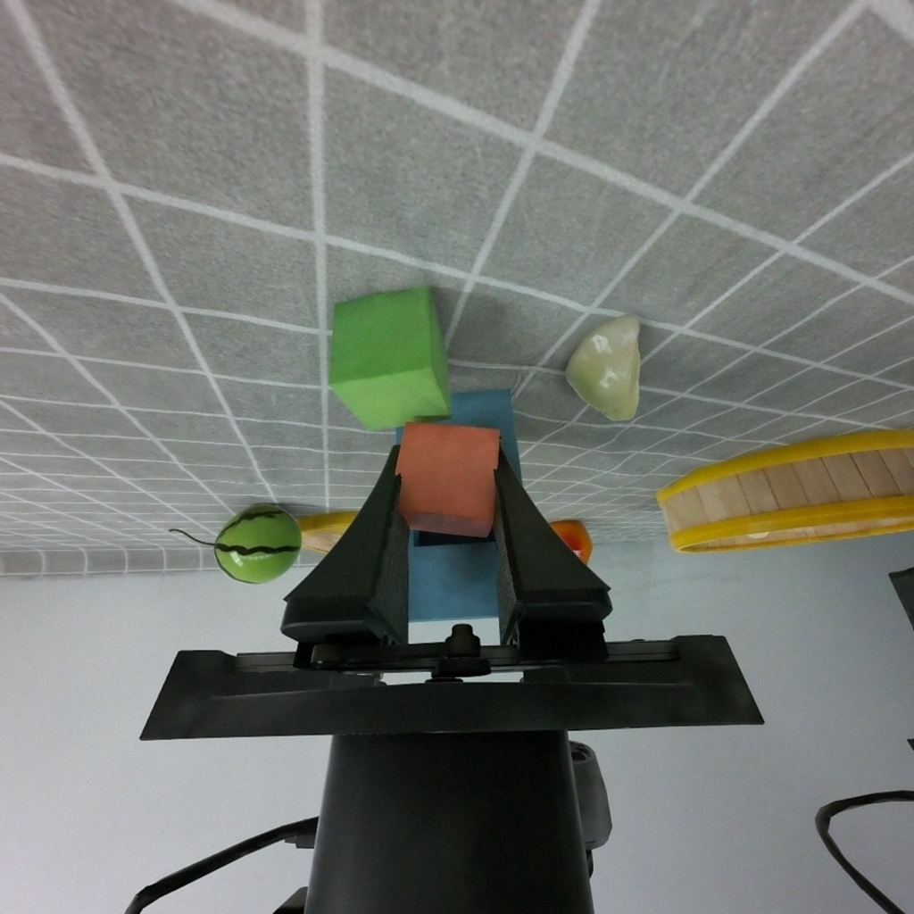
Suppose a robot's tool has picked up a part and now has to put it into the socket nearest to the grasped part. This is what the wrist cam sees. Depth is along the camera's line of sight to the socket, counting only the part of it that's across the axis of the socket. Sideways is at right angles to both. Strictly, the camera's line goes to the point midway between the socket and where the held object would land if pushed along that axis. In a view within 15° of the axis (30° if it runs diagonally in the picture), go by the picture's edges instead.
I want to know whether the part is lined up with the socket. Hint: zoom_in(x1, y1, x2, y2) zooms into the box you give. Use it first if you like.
zoom_in(330, 370, 530, 570)
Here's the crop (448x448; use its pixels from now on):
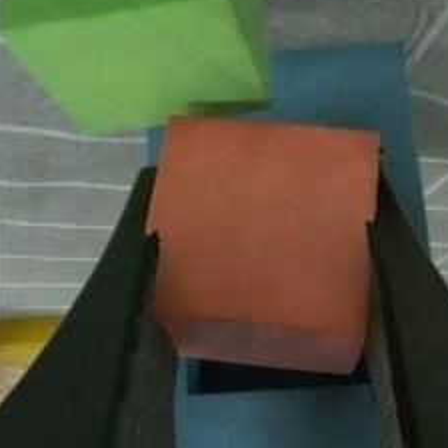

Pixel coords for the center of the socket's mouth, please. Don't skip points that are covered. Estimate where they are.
(275, 300)

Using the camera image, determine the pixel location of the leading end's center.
(269, 280)

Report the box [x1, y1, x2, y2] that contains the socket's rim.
[185, 208, 376, 397]

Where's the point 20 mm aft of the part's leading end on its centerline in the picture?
(264, 247)

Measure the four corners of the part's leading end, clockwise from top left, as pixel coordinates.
(194, 193), (364, 209), (352, 375), (167, 356)

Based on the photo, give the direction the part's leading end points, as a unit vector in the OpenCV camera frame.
[0.02, 0.39, 0.92]

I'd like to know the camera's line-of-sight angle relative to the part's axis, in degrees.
17

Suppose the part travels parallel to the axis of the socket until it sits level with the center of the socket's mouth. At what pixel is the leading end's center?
(274, 287)

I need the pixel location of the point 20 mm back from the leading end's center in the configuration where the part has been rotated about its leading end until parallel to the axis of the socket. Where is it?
(252, 249)

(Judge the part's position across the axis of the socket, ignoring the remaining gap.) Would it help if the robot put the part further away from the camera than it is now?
No

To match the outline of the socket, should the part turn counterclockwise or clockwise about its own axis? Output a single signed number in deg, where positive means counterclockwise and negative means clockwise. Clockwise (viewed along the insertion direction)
9

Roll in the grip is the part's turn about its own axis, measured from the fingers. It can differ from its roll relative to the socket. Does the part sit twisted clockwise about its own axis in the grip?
yes
